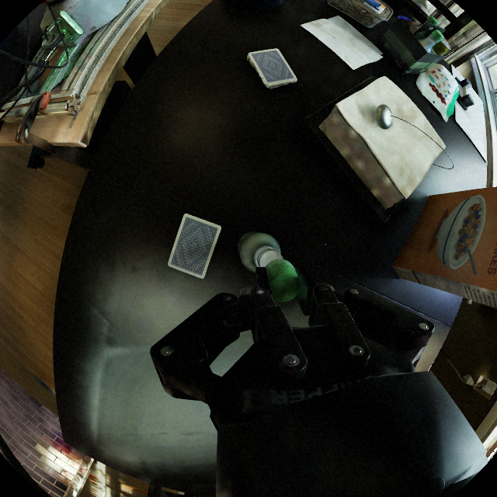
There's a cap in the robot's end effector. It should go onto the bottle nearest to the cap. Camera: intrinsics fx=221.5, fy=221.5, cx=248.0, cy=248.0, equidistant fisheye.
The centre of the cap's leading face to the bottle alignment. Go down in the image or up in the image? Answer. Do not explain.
up
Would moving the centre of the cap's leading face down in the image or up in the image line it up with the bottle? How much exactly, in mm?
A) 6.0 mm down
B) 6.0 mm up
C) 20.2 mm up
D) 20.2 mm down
B
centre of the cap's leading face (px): (278,273)
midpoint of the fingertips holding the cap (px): (279,278)
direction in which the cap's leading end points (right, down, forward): [-0.04, -0.40, 0.92]
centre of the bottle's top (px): (271,262)
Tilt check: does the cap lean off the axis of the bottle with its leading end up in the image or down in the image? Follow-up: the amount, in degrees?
up, 18°
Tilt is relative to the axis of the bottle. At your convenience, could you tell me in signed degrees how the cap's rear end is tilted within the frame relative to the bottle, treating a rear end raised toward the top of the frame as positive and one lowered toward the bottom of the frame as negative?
-18°
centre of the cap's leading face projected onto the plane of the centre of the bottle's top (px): (274,269)
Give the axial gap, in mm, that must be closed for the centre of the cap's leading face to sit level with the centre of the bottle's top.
Unclear when looking along the axis: about 0 to 20 mm. A look from the side would help.
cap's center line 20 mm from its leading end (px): (283,286)
